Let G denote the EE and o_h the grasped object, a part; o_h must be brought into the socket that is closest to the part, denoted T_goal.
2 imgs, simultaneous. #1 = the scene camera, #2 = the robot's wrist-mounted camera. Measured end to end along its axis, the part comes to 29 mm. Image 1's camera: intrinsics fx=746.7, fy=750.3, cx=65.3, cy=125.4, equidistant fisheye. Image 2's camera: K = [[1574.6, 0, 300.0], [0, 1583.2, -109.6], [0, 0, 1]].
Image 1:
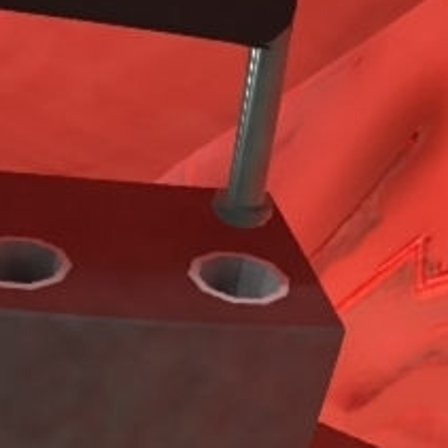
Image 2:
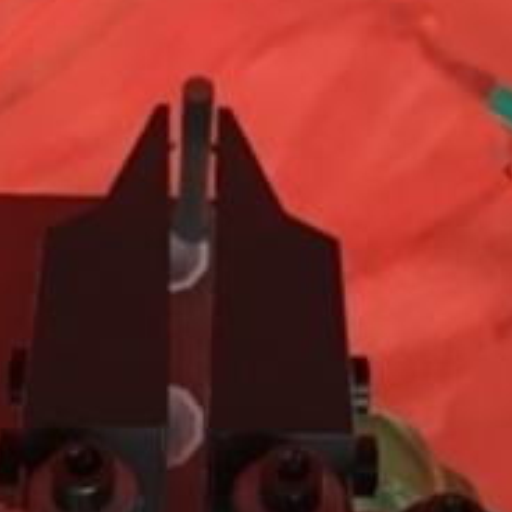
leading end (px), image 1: (240, 220)
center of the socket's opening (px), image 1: (239, 276)
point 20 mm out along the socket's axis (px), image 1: (271, 104)
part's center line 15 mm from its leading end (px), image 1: (264, 78)
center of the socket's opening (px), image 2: (164, 255)
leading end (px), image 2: (191, 231)
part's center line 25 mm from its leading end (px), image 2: (197, 108)
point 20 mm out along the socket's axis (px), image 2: (165, 163)
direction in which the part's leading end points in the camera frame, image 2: [-0.07, 0.73, 0.68]
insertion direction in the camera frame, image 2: [-0.06, 0.73, 0.68]
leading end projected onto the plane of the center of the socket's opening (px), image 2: (191, 269)
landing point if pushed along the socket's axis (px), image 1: (226, 292)

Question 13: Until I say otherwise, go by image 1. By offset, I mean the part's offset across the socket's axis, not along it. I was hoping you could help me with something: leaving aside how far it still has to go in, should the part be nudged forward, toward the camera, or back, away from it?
back

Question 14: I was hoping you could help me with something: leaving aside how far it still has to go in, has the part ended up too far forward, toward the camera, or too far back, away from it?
forward

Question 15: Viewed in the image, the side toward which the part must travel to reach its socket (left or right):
Right

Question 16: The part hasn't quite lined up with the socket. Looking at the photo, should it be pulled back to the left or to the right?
It should be pulled back to the right.

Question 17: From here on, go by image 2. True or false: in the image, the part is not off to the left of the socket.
True
